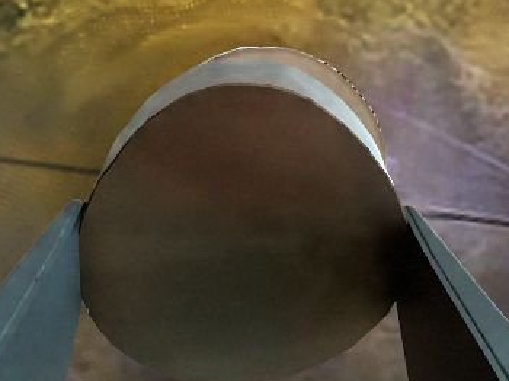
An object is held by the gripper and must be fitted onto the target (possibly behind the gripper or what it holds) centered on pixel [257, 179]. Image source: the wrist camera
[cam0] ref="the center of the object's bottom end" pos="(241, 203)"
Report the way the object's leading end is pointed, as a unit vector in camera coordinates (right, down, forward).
[-0.07, -0.33, 0.94]

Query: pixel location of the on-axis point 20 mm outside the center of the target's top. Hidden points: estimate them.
(261, 200)

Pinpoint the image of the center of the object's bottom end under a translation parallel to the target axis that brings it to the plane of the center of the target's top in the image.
(240, 179)

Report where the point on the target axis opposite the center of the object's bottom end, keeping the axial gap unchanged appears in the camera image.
(261, 202)

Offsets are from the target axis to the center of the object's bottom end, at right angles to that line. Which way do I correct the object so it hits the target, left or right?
right

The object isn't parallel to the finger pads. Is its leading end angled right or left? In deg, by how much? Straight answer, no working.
0 degrees

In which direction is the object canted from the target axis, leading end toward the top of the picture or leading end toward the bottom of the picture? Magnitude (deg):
14 degrees up

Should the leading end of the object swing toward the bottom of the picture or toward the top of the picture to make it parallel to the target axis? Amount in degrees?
14 degrees down
